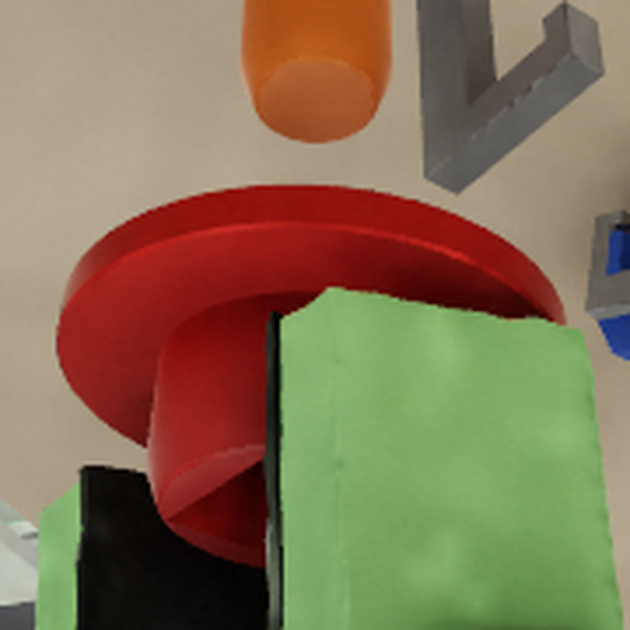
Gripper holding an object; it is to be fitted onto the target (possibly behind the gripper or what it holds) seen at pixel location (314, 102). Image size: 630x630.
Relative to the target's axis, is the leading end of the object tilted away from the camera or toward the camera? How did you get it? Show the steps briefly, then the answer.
If it were straight, the object would be seen about 55° from end-on
It's seen about 58° from end-on
Its rear end leans 58 - 55 = 3° away from the camera, so its leading end points toward the camera
So: toward
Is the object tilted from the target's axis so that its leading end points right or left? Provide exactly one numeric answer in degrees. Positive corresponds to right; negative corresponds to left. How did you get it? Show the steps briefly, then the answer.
Leading end at [314, 333]
10 mm back along its center line: [307, 444]
If it were straight, that would be at [313, 441]
The difference has a component of 5.4 px left
At about 13.14 px/mm, that's 5.4 / 13.14 = 0.4 mm
Its rear end leans asin(0.4 / 10) = 2° that way, so its leading end points right
So: 2
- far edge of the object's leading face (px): [313, 449]
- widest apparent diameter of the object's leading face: 502 px
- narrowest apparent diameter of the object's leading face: 270 px
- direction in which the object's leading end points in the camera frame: [0.04, -0.83, 0.55]
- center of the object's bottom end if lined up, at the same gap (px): [311, 331]
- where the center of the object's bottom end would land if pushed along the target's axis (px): [318, 104]
